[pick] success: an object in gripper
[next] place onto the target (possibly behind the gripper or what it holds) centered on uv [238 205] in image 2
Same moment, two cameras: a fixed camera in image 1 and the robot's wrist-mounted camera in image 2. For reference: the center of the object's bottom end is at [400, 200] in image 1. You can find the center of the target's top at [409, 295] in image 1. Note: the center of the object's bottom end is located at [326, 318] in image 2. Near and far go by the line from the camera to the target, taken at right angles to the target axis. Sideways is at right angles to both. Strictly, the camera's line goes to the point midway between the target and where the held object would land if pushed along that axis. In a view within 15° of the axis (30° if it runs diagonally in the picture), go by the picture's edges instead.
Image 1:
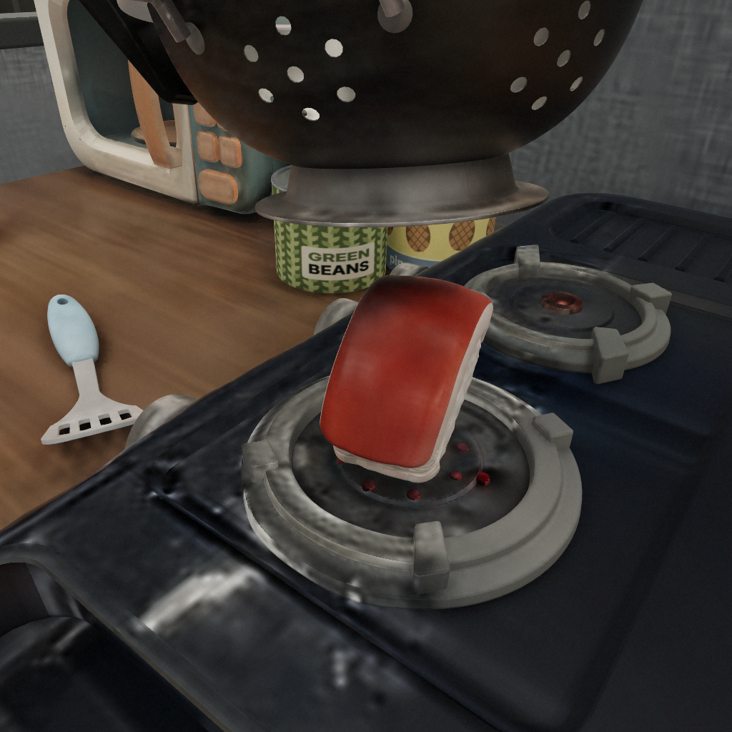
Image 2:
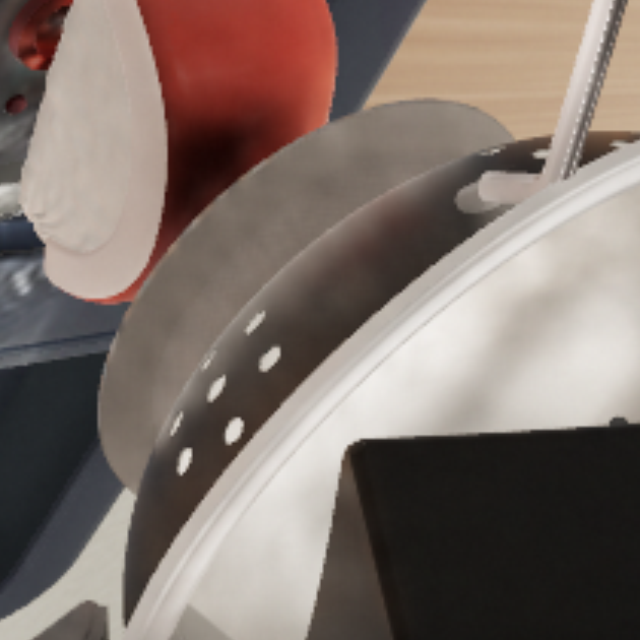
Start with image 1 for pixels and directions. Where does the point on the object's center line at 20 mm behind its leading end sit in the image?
[396, 97]
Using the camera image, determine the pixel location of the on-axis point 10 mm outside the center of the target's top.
[412, 253]
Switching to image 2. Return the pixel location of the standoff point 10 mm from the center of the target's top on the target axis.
[289, 256]
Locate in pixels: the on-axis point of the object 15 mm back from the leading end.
[403, 397]
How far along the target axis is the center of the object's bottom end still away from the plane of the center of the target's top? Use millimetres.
20.8 mm
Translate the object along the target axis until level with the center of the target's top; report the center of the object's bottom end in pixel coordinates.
[217, 205]
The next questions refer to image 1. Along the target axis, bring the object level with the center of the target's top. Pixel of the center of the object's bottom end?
[395, 290]
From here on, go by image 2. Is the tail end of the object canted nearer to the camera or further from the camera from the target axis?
nearer
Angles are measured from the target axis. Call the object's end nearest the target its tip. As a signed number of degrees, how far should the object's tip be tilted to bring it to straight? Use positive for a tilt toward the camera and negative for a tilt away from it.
+11°
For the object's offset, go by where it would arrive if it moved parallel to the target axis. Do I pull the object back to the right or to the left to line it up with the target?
right
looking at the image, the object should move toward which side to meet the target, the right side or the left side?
the right side
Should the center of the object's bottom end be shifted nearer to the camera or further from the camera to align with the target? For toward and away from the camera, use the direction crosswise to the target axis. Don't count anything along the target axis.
further
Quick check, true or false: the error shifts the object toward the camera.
True
